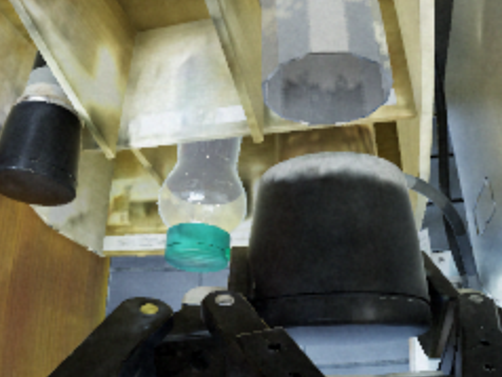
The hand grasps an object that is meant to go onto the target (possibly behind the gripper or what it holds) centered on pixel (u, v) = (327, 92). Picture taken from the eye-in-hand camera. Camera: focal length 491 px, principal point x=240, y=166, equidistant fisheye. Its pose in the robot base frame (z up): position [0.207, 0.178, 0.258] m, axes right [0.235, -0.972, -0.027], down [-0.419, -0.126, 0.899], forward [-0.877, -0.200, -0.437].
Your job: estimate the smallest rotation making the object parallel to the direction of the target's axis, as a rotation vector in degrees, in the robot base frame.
[1, 0, 0]
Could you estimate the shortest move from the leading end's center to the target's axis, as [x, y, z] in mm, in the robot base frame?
[2.2, 0.4, 0.0]
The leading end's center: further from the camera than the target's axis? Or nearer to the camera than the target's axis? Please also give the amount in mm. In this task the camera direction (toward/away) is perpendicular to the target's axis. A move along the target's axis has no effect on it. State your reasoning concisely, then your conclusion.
Leading end at x=331, y=184, target at x=327, y=92
Gap along the axis ≈ 36.3 mm
Pushed straight on, it lands at x=325, y=95
Its miss has a component of 3.2 px further from the camera
Scale that way ≈ 1.5 px/mm
Offset = 3.2 / 1.5 = 2.1 mm
So: Further, 2.1 mm
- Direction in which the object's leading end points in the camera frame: [0.05, -0.90, 0.43]
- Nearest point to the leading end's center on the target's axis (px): x=333, y=182
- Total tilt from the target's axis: 1 degree
